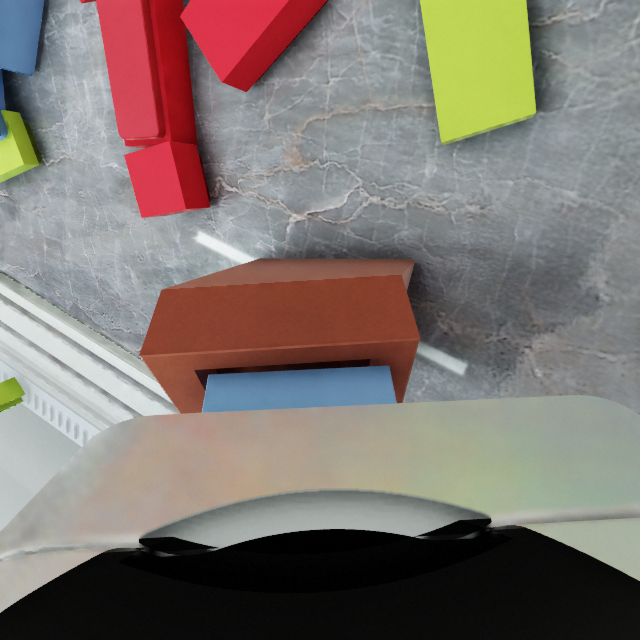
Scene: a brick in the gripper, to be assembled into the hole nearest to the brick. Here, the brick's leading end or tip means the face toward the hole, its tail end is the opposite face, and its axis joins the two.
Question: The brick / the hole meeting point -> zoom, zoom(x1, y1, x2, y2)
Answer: zoom(130, 200, 470, 540)
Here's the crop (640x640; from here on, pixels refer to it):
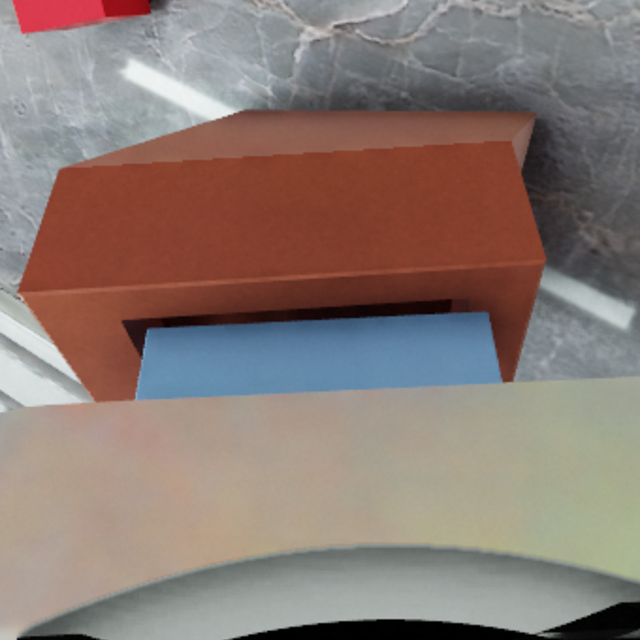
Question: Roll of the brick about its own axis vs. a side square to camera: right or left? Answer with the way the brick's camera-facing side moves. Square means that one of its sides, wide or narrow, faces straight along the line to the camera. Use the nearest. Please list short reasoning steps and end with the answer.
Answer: Across its leading end, its midline runs from (165, 369) to (477, 352)
Square to the camera, that would run from (164, 365) to (477, 356)
So it's rolled about 2° left
Answer: left
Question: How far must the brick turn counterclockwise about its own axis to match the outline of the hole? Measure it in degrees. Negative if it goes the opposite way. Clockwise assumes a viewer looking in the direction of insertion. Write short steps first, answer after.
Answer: Across its leading end, its midline runs from (165, 369) to (477, 352)
Matched to the hole, that would run from (166, 370) to (478, 350)
So it's rolled about 1° clockwise
Answer: +1
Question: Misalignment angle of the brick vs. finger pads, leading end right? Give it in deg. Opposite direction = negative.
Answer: 0
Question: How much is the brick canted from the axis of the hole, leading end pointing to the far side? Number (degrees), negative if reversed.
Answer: -1
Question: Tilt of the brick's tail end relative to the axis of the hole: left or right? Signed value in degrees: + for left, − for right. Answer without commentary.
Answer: 0
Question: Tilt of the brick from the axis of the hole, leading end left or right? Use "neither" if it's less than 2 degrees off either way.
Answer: neither
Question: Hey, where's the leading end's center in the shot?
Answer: (322, 360)
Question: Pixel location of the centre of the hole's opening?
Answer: (304, 354)
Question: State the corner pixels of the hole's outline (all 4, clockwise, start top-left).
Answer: (120, 320), (470, 297), (457, 383), (164, 402)
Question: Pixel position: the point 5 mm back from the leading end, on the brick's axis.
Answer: (323, 383)
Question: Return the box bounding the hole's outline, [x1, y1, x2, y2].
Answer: [120, 297, 470, 402]
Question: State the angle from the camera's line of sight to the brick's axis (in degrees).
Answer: 61
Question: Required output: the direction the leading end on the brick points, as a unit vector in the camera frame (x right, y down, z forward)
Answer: [-0.05, -0.76, 0.64]
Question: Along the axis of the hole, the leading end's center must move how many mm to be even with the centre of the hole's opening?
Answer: 0.5 mm
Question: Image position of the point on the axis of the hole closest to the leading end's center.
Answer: (304, 356)
